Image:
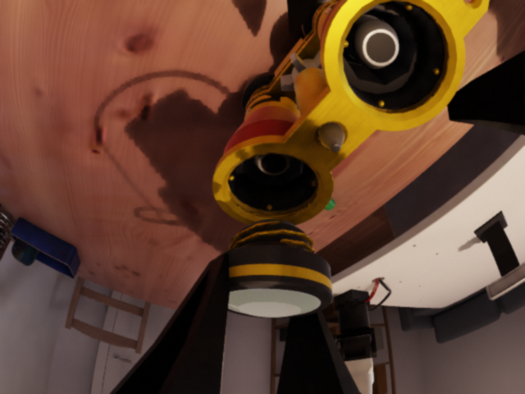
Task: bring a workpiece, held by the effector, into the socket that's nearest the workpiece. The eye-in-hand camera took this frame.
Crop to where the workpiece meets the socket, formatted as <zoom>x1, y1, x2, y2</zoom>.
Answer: <zoom>120, 100, 400, 380</zoom>
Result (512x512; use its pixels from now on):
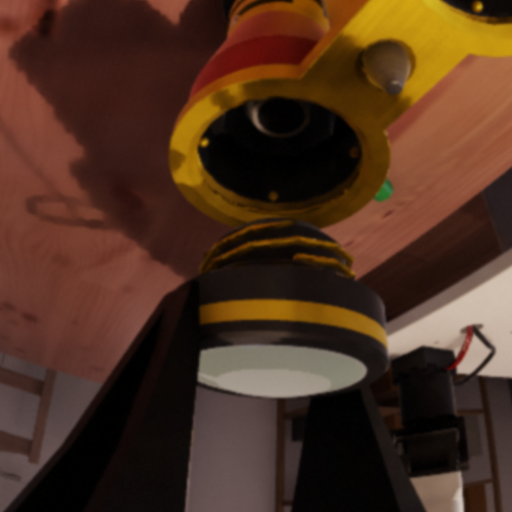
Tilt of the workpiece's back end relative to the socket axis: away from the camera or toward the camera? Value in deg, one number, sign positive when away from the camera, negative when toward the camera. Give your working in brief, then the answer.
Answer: Leading end at x=278, y=247
30 mm back along its center line: x=274, y=354
If it were straight, that would be at x=277, y=354
The difference has a component of 0.3 px away from the camera
At about 1.36 px/mm, that's 0.3 / 1.36 = 0.2 mm
Its back end leans asin(0.2 / 30) = 0° that way
Final answer: 0
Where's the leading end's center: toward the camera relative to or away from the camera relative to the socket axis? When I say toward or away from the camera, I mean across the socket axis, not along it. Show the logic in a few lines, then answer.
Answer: Leading end at x=278, y=247, socket at x=279, y=170
Gap along the axis ≈ 8.1 mm
Pushed straight in, it lands at x=278, y=222
Its miss has a component of 51.8 px away from the camera
Scale that way ≈ 2.46 px/mm
Offset = 51.8 / 2.46 = 21.1 mm
Final answer: away
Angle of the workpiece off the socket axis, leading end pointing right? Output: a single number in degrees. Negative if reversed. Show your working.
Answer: Leading end at x=278, y=247
30 mm back along its center line: x=274, y=354
If it were straight, that would be at x=277, y=354
The difference has a component of 2.7 px left
At about 4.33 px/mm, that's 2.7 / 4.33 = 0.6 mm
Its back end leans asin(0.6 / 30) = 1° that way, so its leading end points right
Final answer: 1
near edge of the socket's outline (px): x=279, y=97
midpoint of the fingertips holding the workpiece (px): x=265, y=328
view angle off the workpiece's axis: 57 deg
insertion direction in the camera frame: [0.03, -0.74, 0.67]
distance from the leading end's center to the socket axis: 21.1 mm
